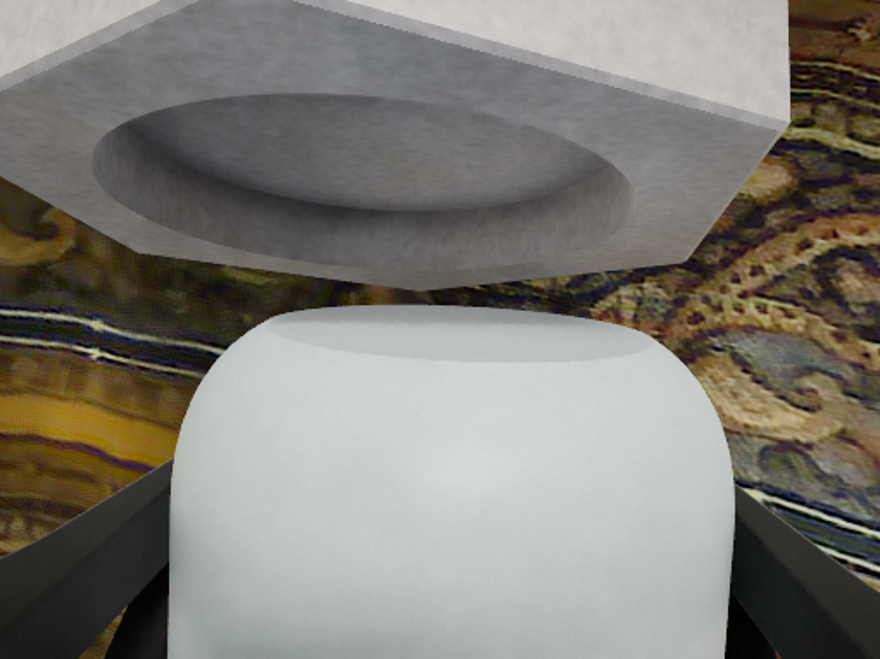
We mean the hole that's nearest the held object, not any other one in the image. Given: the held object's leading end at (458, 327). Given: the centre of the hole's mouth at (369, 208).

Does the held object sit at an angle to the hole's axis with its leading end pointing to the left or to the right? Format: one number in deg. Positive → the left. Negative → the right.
1

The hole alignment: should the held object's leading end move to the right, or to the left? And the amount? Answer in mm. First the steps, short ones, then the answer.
Leading end at (458, 327), hole at (369, 208)
Gap along the axis ≈ 14.6 mm
Pushed straight in, it lands at (463, 213)
Its miss has a component of 93.7 px to the right
Scale that way ≈ 7.92 px/mm
Offset = 93.7 / 7.92 = 11.8 mm
=> 11.8 mm left

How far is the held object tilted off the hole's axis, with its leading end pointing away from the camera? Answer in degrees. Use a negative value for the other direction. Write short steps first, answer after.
If it were straight, the held object would be seen about 80° from end-on
It's seen about 98° from end-on
Its rear end leans 98 - 80 = 18° further from the camera, so its leading end points nearer to the camera
=> -18
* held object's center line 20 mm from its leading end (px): (451, 483)
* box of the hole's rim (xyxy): [90, 93, 634, 269]
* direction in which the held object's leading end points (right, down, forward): [0.04, -0.99, -0.14]
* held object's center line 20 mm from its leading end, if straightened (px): (451, 492)
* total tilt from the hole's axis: 17°
